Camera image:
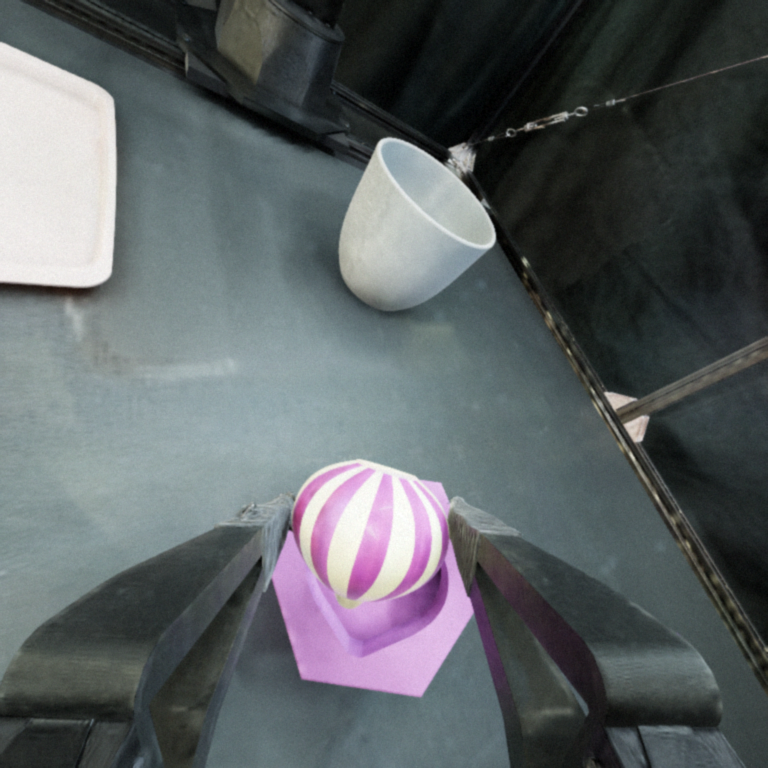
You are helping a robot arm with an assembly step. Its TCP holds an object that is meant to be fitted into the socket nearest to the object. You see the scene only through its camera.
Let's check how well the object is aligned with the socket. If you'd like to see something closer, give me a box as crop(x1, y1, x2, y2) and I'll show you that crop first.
crop(130, 318, 580, 768)
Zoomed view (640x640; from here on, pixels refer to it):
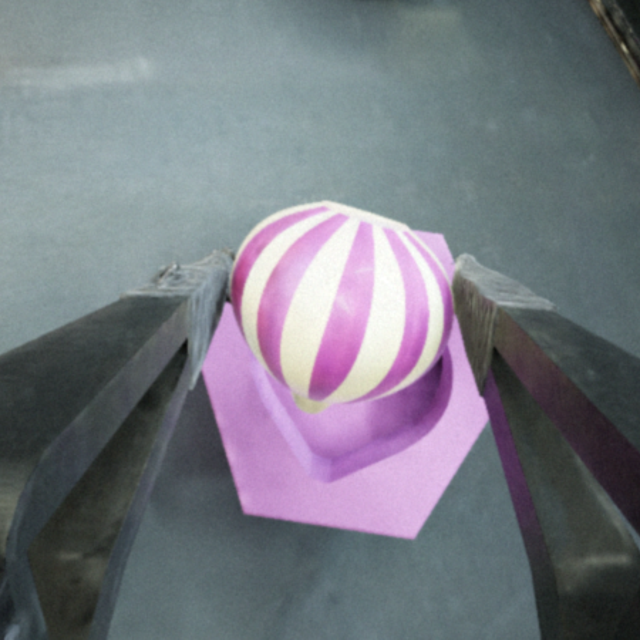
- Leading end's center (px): (341, 293)
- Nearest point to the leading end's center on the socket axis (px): (350, 389)
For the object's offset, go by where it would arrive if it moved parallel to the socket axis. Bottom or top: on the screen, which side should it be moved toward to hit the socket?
bottom
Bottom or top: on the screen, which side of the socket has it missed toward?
top
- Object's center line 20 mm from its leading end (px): (343, 319)
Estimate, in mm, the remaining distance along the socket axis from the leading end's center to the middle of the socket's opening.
Hard to tell from nearly end-on: probably 19 to 38 mm. A look from the side would settle it.
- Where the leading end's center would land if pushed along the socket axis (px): (341, 285)
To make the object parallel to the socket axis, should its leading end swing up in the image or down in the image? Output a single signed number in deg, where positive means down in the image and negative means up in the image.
11
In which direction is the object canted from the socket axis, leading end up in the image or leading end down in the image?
Up
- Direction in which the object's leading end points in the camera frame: [-0.06, 0.09, 0.99]
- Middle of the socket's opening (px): (350, 364)
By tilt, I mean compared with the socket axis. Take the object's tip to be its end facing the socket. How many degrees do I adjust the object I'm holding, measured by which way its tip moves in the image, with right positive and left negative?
2°
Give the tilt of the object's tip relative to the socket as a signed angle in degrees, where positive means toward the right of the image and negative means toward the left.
-2°
